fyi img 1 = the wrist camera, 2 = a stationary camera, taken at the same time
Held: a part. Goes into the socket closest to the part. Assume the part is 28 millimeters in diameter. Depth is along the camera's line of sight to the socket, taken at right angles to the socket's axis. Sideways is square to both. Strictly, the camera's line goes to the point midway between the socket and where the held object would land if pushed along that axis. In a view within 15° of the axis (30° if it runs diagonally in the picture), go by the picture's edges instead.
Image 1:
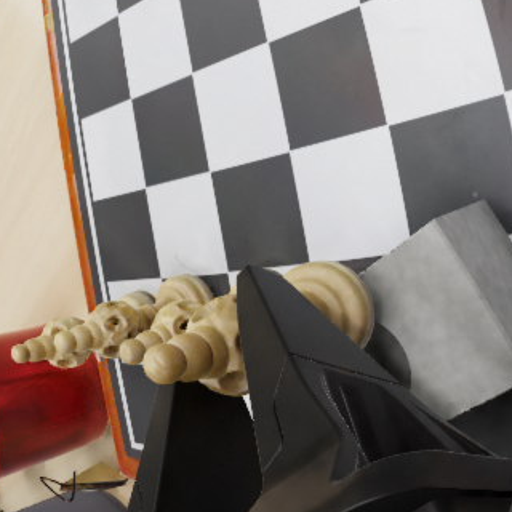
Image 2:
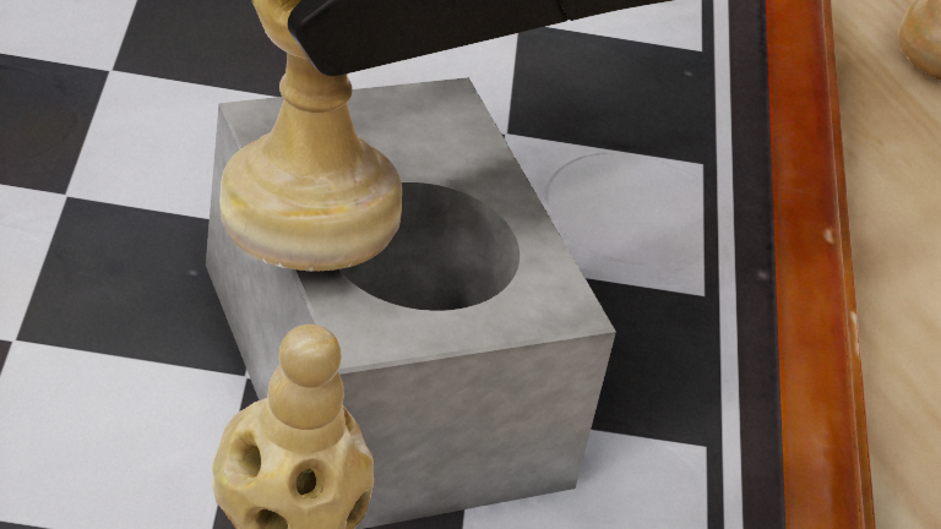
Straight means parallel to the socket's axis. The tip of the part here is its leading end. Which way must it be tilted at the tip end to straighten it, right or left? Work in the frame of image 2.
left
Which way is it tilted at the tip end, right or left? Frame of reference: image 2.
right
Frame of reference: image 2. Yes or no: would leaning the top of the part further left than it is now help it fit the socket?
no
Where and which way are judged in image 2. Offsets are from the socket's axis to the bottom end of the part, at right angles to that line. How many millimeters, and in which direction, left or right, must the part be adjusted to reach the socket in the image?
18.1 mm, right
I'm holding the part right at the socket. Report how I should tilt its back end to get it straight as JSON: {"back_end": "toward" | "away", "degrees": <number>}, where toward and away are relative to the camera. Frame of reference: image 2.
{"back_end": "toward", "degrees": 7}
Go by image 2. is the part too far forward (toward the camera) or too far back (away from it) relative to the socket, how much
too far forward, 3.6 mm
